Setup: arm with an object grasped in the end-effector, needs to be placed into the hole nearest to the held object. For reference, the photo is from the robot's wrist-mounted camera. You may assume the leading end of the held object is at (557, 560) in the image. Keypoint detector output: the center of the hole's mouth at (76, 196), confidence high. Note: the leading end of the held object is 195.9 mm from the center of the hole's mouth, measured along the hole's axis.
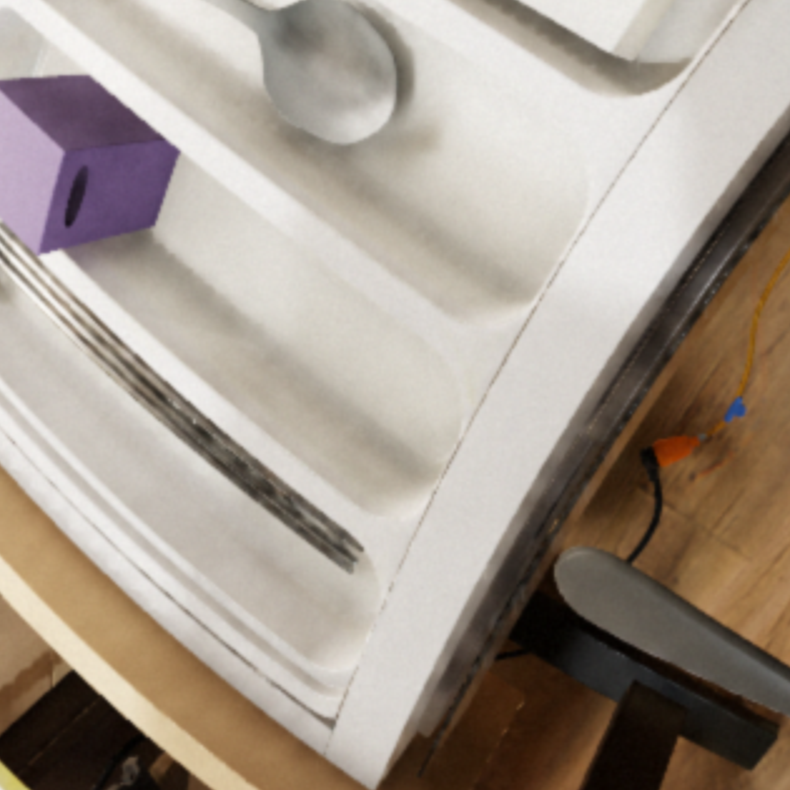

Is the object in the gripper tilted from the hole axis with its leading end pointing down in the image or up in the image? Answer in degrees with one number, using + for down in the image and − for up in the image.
3
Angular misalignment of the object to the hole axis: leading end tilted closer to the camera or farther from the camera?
Farther
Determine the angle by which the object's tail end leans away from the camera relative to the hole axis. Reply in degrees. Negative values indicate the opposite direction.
-8
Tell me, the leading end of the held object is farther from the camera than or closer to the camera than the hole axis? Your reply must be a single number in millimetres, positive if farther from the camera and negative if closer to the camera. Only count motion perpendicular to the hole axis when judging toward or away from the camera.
-13.5
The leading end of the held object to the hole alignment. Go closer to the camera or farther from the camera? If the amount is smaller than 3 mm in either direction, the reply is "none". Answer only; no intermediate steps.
Farther
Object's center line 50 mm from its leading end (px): (736, 664)
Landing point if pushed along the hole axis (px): (62, 170)
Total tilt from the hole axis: 8 deg
